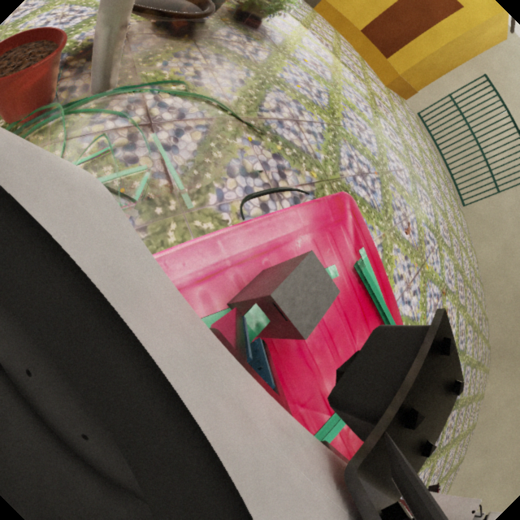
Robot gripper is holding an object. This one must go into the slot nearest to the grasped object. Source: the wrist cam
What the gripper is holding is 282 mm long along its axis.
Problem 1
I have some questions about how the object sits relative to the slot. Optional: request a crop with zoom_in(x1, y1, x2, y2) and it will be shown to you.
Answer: zoom_in(220, 270, 320, 370)
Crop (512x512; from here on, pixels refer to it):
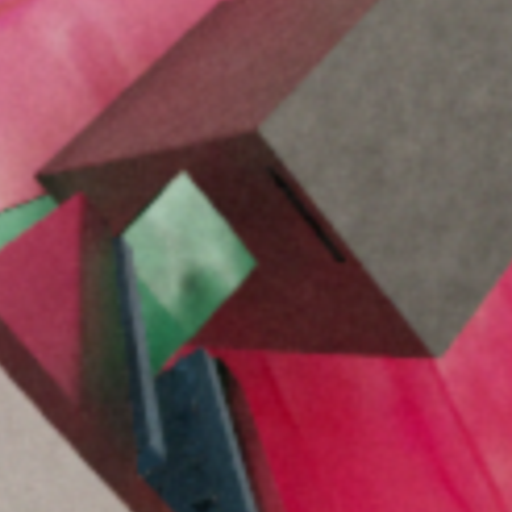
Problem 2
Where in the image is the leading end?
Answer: [219, 218]
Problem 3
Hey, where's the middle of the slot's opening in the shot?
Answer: [306, 215]
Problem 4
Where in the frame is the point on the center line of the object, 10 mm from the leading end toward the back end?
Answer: [170, 271]
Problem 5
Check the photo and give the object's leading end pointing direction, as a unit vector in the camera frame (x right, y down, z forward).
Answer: [0.59, -0.54, 0.60]
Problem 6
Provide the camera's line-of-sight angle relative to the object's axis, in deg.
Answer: 62
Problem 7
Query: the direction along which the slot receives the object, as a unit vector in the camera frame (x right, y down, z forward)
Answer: [0.63, -0.56, 0.54]
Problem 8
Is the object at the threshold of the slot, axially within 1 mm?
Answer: no
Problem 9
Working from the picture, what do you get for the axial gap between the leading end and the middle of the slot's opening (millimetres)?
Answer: 7.4
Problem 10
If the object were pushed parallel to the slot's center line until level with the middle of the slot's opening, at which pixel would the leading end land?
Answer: [255, 179]
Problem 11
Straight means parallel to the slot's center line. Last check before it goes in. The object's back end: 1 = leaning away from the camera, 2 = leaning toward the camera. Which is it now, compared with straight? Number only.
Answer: 2
